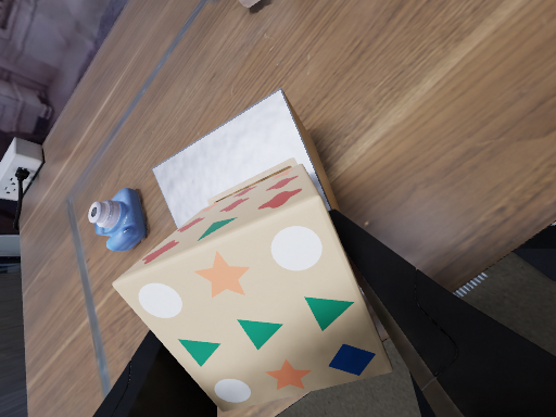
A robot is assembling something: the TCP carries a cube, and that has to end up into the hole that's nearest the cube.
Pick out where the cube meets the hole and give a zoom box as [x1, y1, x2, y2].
[110, 90, 390, 370]
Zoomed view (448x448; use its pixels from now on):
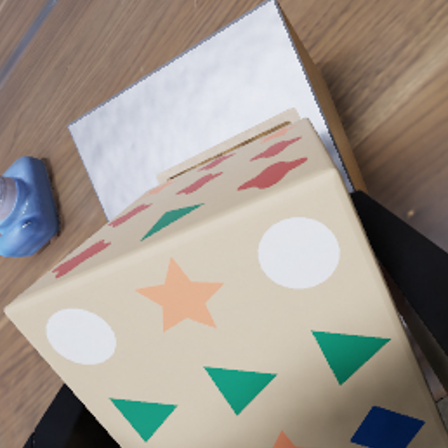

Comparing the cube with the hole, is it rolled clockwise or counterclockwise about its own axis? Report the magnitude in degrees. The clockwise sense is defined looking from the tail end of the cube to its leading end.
clockwise, 1°

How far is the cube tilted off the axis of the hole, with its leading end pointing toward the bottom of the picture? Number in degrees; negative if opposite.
-12

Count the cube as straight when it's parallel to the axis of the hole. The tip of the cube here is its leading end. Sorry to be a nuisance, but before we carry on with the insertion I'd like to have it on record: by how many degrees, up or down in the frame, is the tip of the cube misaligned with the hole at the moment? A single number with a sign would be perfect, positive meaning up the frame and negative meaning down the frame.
+12°

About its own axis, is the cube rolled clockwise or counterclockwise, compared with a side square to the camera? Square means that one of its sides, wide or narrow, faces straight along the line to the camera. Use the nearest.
counterclockwise

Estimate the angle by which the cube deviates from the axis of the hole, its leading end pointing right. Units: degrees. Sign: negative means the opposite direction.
-13

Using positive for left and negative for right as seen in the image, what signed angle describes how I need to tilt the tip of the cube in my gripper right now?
-13°

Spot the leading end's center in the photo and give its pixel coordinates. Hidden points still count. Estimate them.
(262, 230)

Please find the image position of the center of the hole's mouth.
(252, 220)

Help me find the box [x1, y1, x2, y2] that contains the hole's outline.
[164, 119, 352, 307]

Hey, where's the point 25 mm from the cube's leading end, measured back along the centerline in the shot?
(255, 274)

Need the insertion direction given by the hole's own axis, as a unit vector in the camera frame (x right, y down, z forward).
[0.28, -0.13, 0.95]

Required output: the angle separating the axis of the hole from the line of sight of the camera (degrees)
23°

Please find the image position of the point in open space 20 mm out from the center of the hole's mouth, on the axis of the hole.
(232, 233)

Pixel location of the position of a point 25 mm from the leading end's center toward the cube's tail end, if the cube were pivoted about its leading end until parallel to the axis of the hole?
(233, 255)

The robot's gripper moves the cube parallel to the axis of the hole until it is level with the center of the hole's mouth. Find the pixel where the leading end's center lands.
(276, 219)

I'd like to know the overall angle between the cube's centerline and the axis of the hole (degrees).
18°
